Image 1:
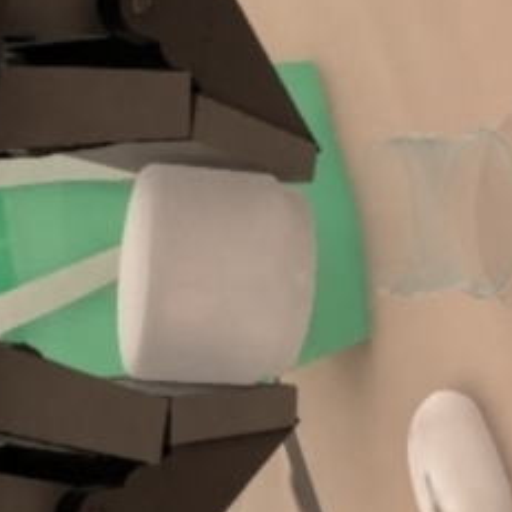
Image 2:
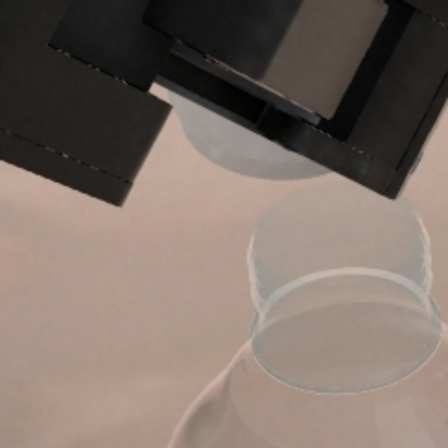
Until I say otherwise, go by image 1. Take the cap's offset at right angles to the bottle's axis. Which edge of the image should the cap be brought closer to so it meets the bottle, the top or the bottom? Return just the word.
top

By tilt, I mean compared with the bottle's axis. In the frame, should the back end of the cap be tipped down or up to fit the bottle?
down
